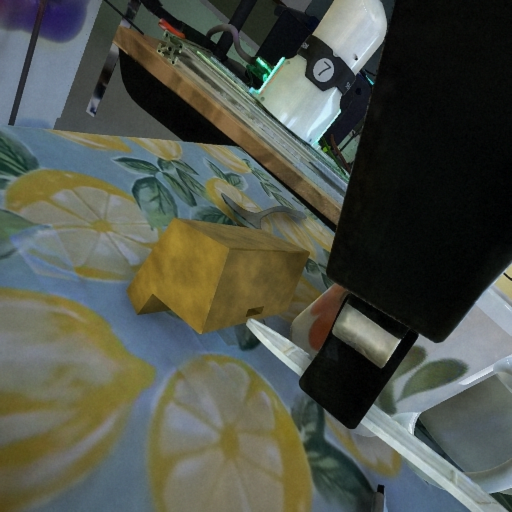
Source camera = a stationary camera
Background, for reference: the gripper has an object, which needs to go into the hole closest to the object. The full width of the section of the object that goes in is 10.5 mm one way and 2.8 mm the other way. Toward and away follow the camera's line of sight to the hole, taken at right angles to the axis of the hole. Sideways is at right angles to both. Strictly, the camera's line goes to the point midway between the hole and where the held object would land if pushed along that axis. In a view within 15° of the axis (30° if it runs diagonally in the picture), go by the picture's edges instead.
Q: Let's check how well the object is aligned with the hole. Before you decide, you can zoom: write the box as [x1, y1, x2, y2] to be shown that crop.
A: [200, 290, 300, 390]
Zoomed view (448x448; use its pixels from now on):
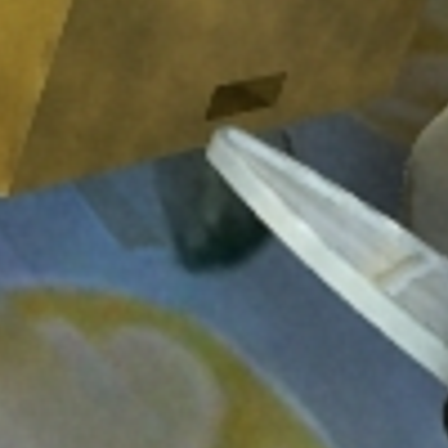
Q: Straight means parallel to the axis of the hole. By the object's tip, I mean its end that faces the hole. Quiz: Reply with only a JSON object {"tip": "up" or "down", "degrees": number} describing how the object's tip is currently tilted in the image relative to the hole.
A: {"tip": "up", "degrees": 2.0}
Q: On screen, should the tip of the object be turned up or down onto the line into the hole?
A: down
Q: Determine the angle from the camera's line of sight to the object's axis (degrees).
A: 67.0
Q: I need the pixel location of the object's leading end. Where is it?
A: (214, 136)
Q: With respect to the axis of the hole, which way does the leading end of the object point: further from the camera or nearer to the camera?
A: Nearer
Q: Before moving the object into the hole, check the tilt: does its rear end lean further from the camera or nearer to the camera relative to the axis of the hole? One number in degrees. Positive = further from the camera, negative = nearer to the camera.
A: +5.4
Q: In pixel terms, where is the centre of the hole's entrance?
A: (246, 96)
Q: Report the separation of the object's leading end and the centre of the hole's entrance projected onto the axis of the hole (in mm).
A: 0.6
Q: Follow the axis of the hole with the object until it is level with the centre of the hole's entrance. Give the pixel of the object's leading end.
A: (210, 133)
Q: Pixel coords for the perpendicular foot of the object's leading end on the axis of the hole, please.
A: (251, 99)
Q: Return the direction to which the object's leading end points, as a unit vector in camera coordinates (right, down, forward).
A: [-0.74, -0.47, 0.48]
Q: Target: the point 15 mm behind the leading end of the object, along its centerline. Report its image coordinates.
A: (339, 234)
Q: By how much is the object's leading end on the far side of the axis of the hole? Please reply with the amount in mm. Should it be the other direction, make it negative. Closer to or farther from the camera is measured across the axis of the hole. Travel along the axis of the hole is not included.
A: -1.8
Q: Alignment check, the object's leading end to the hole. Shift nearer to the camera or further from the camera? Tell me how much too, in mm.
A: 1.8 mm further
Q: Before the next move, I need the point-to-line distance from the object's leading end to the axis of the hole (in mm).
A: 5.1
